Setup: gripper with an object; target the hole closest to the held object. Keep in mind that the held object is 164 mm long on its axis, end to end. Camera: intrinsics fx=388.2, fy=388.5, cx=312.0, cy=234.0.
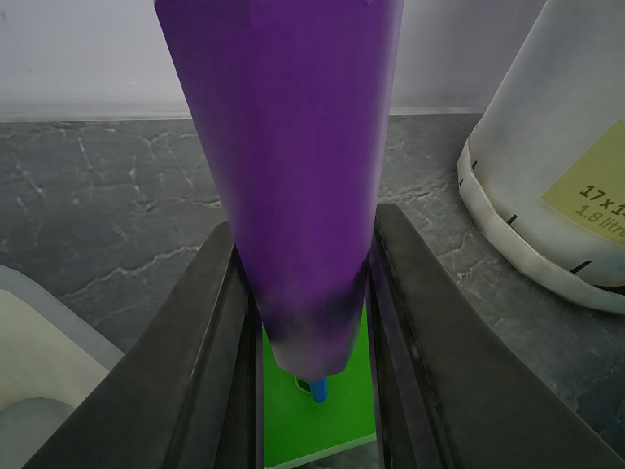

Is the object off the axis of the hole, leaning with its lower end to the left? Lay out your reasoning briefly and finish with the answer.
Lower end at (319, 396)
50 mm back along its center line: (313, 333)
If it were straight, that would be at (369, 336)
The difference has a component of 54.6 px to the left
At about 4.54 px/mm, that's 54.6 / 4.54 = 12.0 mm
Its back end leans asin(12.0 / 50) = 14° that way, so its lower end points to the right
Answer: No
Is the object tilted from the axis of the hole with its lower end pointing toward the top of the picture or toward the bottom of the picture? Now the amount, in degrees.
0°
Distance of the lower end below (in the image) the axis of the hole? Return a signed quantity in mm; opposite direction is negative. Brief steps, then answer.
Lower end at (319, 396), hole at (310, 376)
Gap along the axis ≈ 1.7 mm
Pushed straight in, it lands at (318, 397)
Its miss has a component of 21.3 px toward the bottom of the picture
Scale that way ≈ 3.2 px/mm
Offset = 21.3 / 3.2 = 6.7 mm
Answer: 6.7
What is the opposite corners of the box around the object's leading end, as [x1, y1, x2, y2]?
[312, 388, 326, 404]
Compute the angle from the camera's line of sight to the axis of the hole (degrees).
20
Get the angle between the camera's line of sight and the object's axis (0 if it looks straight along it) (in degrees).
14
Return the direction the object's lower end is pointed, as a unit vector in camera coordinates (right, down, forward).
[0.04, 0.60, 0.80]
